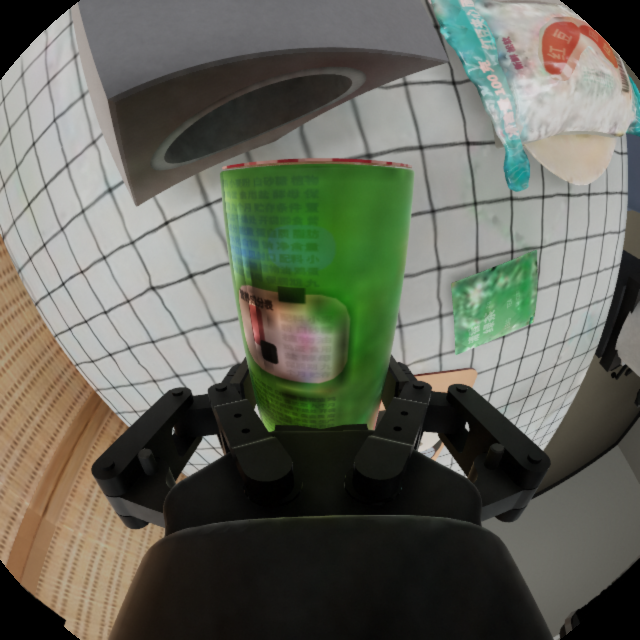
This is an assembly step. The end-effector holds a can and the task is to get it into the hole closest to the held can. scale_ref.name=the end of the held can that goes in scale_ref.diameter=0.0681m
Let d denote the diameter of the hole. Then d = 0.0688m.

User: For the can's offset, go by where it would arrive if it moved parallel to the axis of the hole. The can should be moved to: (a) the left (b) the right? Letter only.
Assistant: a
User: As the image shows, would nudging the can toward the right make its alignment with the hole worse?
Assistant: Yes
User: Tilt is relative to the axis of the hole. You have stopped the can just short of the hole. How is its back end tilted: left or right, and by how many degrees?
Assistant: Left, 21°
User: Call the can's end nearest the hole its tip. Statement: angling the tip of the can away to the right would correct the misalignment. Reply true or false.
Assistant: false
